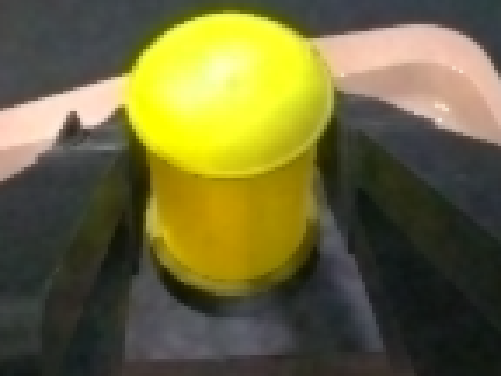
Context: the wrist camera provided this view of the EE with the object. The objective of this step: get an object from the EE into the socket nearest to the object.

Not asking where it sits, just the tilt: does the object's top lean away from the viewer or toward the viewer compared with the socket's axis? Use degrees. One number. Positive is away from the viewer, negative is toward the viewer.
-2
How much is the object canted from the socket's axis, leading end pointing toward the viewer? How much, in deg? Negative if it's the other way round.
-2
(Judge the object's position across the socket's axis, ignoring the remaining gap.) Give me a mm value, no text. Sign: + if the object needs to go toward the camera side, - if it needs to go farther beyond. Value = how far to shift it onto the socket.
2.0
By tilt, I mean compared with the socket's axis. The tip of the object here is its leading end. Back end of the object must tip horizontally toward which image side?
Left
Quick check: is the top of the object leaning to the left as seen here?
No.
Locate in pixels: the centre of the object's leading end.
(232, 218)
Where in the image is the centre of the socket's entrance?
(234, 238)
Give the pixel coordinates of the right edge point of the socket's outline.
(320, 222)
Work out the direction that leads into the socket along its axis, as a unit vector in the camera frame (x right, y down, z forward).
[0.13, 0.58, 0.80]
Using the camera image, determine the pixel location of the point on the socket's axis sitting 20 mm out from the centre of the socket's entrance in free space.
(224, 184)
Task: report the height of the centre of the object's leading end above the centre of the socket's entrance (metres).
0.0045
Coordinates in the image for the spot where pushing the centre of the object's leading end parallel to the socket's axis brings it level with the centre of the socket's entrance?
(234, 229)
